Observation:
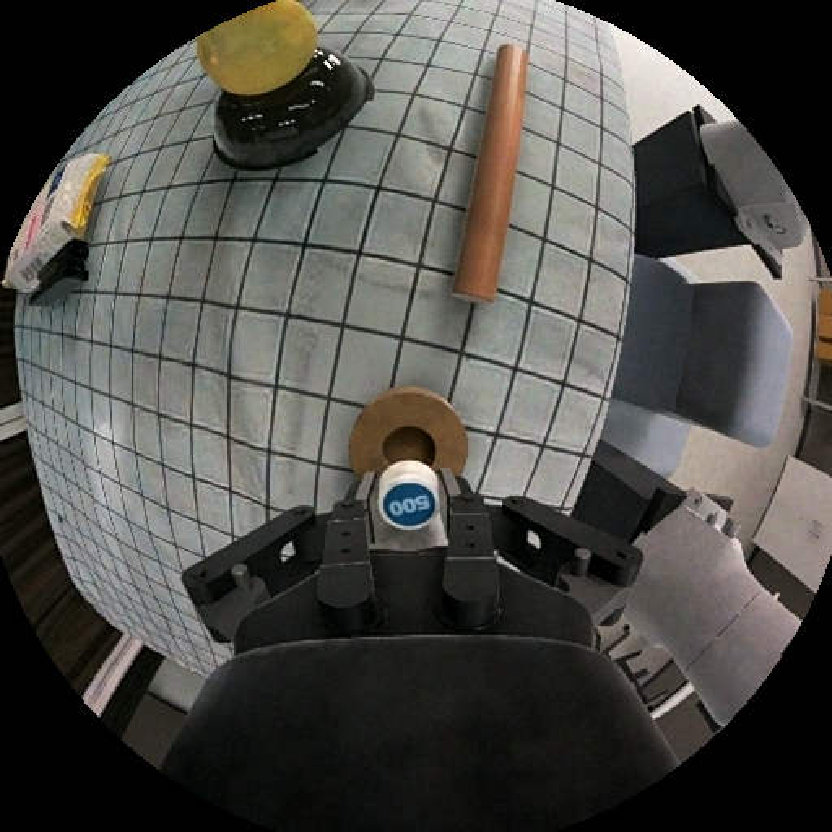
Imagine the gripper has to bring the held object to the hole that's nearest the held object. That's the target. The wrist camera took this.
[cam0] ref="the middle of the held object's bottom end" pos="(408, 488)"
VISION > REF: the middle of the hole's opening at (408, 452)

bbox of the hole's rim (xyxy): [381, 425, 436, 477]
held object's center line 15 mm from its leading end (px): (409, 503)
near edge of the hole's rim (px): (407, 425)
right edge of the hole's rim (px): (436, 450)
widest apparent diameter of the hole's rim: 55 px
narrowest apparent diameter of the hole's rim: 51 px
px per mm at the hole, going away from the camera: 1.6
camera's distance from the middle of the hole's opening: 18.0 cm
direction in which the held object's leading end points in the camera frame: [-0.04, -0.27, 0.96]
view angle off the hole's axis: 22°

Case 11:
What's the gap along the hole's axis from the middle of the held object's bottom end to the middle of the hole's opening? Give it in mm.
Unclear from this far: roughly 19 to 38 mm. A closer look would settle it.
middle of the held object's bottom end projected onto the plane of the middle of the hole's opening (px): (407, 465)
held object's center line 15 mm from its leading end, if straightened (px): (409, 503)

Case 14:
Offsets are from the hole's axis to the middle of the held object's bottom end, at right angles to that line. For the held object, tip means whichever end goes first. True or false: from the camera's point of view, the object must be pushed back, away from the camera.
False

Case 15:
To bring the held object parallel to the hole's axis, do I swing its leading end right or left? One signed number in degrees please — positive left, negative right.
0
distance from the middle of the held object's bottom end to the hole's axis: 8.5 mm
